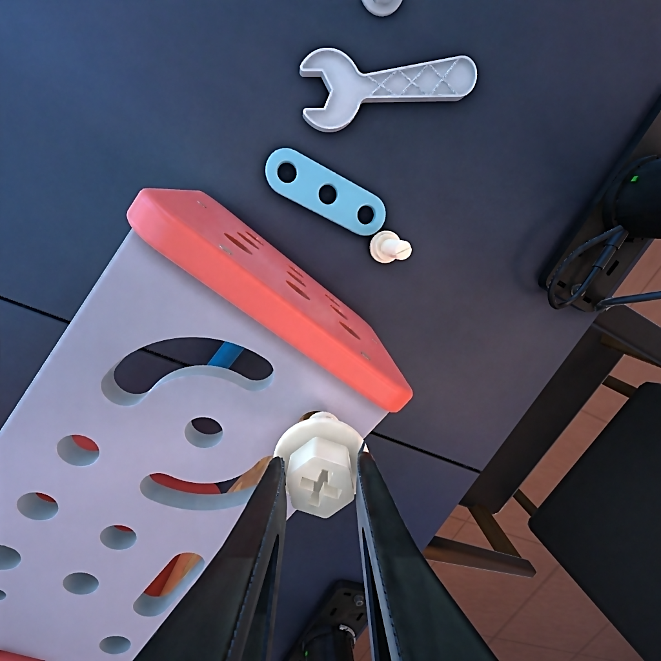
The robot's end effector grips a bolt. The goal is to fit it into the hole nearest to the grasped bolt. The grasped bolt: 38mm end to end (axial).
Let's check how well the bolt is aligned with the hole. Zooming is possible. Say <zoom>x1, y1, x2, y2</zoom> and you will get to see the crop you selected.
<zoom>240, 360, 430, 550</zoom>
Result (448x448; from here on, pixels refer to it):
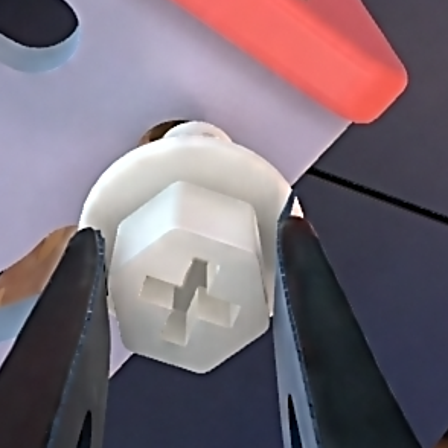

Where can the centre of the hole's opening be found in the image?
(176, 156)

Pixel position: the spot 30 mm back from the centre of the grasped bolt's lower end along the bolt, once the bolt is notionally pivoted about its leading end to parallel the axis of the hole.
(214, 279)

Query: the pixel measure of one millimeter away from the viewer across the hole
4.5

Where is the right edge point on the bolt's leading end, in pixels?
(230, 147)

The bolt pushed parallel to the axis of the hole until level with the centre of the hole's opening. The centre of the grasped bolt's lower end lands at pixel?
(192, 136)

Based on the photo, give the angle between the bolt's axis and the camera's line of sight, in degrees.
30°

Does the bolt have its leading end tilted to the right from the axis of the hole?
Yes

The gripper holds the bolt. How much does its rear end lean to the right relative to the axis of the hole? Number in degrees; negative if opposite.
-6

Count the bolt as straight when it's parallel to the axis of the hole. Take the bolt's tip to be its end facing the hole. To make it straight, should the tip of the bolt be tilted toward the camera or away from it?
The tip should be tilted 7° toward the camera.

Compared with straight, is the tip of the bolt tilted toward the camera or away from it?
The tip is tilted 7° away from the camera.

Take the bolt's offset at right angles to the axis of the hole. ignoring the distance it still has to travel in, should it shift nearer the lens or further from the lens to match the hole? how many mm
further from the lens, 3.6 mm

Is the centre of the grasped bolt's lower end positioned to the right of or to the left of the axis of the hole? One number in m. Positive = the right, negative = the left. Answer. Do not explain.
0.0035

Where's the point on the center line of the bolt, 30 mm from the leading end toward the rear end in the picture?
(188, 262)

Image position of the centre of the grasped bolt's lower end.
(194, 151)

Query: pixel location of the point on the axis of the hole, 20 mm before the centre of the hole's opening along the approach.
(184, 232)

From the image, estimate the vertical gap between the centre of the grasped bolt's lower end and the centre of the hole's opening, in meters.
0.0044 m

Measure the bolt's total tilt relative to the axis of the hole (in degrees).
9°
